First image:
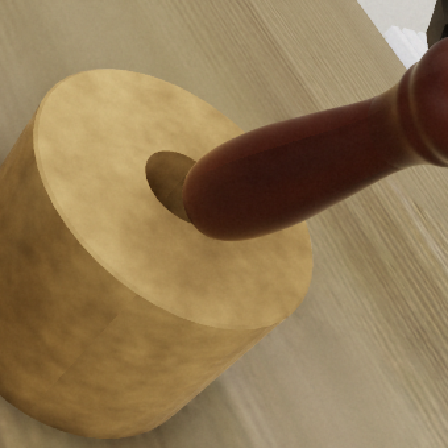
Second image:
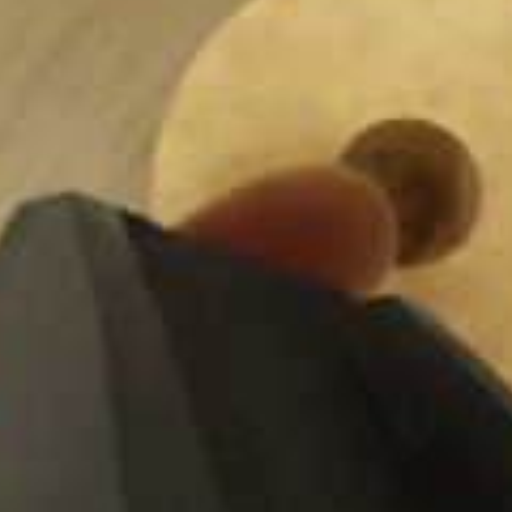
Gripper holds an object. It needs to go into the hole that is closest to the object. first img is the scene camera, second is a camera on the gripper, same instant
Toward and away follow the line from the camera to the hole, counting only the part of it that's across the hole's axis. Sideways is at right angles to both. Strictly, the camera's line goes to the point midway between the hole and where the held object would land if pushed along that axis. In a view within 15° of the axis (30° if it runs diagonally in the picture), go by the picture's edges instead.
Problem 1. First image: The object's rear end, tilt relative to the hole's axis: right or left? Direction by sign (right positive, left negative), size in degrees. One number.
+14

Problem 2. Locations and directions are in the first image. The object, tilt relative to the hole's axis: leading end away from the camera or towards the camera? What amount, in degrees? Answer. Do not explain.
away, 23°

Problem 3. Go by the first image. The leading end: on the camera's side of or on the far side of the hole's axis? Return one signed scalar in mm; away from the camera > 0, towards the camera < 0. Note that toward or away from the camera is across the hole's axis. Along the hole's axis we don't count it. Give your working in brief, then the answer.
Leading end at [216, 199], hole at [186, 187]
Gap along the axis ≈ 10.0 mm
Pushed straight in, it lands at [189, 229]
Its miss has a component of 29.5 px towards the camera
Scale that way ≈ 2.86 px/mm
Offset = 29.5 / 2.86 = 10.3 mm
=> -10.3

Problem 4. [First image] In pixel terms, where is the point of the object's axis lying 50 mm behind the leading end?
[401, 128]

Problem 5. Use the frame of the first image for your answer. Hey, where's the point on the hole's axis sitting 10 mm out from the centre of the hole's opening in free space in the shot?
[212, 157]

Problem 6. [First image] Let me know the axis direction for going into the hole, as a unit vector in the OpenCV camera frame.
[-0.56, 0.58, 0.59]

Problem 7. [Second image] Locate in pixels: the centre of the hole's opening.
[407, 190]

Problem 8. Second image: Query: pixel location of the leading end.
[334, 230]

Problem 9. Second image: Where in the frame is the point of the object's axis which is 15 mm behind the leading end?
[289, 256]

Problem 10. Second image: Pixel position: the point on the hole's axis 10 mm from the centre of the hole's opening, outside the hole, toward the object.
[418, 183]

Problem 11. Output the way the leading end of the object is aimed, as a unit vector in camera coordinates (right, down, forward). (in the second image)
[0.37, -0.04, 0.93]

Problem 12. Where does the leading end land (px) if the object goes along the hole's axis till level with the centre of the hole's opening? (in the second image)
[329, 235]
